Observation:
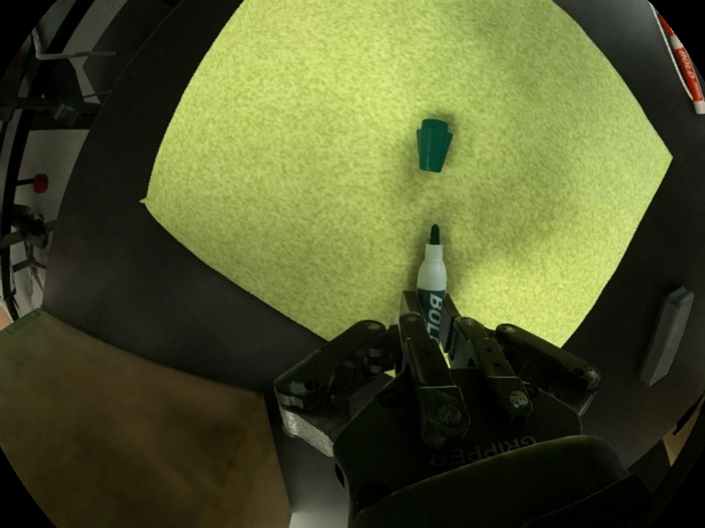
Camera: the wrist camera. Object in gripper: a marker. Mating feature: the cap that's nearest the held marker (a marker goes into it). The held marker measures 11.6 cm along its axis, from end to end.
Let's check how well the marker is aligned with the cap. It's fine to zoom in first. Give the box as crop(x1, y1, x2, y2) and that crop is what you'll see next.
crop(370, 120, 520, 270)
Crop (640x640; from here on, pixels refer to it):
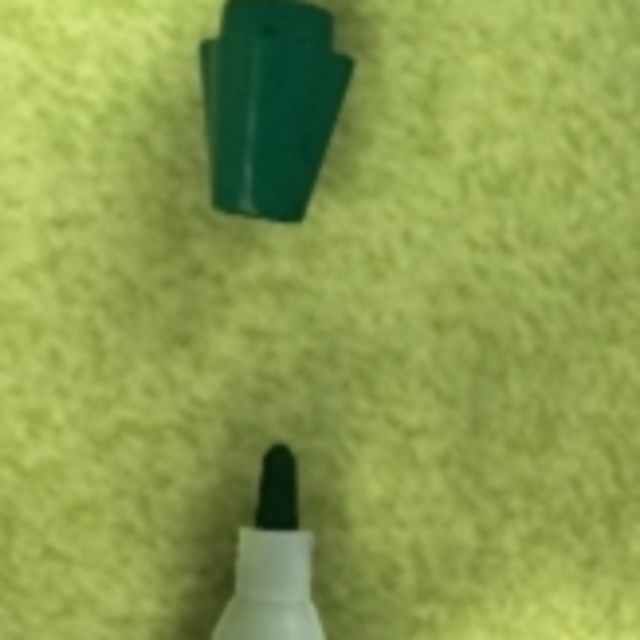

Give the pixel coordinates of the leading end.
(280, 443)

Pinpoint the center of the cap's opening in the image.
(256, 216)

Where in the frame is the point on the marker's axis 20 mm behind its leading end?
(272, 588)

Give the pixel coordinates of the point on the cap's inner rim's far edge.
(257, 218)

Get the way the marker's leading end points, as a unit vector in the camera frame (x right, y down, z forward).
[0.03, -0.99, -0.11]

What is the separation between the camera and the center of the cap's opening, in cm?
15.7 cm

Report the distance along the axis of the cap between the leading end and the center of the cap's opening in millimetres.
30 mm

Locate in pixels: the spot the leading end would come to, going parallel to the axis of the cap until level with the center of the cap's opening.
(312, 227)

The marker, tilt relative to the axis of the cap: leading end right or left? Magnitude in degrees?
Left, 7 degrees

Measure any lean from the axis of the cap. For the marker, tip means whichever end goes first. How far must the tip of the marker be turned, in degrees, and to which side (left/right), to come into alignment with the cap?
7 degrees, right

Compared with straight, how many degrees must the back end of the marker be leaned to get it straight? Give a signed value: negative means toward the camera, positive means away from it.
+11°

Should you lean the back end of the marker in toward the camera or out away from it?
away
